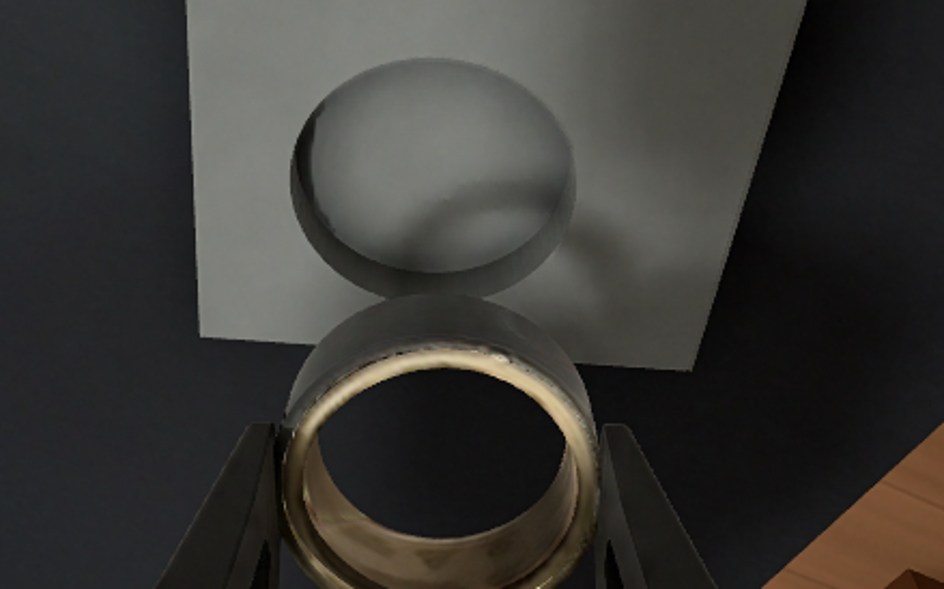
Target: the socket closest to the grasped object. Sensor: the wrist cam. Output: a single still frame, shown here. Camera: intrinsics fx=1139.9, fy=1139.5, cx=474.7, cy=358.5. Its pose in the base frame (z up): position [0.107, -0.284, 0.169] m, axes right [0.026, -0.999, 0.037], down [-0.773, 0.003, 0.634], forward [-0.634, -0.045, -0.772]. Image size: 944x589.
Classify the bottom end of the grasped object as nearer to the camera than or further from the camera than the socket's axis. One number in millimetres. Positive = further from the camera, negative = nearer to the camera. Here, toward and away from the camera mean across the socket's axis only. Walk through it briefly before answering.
Leading end at (440, 435), socket at (434, 190)
Gap along the axis ≈ 40.3 mm
Pushed straight in, it lands at (437, 277)
Its miss has a component of 86.7 px further from the camera
Scale that way ≈ 4.95 px/mm
Offset = 86.7 / 4.95 = 17.5 mm
Final answer: 17.5

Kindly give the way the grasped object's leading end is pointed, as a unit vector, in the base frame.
[-0.28, -0.02, -0.96]

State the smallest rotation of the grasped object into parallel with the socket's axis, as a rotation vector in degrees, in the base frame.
[1, -16, 0]

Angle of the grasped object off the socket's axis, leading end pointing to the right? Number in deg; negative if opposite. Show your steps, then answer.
Leading end at (440, 435)
10 mm back along its center line: (440, 468)
If it were straight, that would be at (441, 484)
The difference has a component of 0.9 px to the left
At about 7.13 px/mm, that's 0.9 / 7.13 = 0.1 mm
Its back end leans asin(0.1 / 10) = 1° that way, so its leading end points to the right
Final answer: 1

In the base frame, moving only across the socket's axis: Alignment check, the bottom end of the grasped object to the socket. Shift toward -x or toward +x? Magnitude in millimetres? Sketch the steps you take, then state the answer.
Move to the right ≈ -0.3 mm, along [0.02, -1.00, 0.00]
Move further from the camera ≈ -17.5 mm, along [-1.00, -0.02, 0.00]
x: -0.3 × 0.02 + -17.5 × -1.0 = 17.5 mm
Final answer: +x, 17.5 mm

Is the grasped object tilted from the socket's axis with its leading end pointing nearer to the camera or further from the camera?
Further

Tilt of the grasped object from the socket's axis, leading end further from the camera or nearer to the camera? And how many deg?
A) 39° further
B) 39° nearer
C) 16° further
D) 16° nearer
C

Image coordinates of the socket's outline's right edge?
(577, 188)

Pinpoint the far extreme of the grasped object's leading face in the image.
(442, 566)

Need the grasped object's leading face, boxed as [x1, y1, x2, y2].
[286, 294, 592, 563]

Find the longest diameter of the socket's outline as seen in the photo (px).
287 px

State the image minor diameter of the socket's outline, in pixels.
246 px

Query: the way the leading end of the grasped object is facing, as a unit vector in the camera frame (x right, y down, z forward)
[-0.02, -0.39, 0.92]
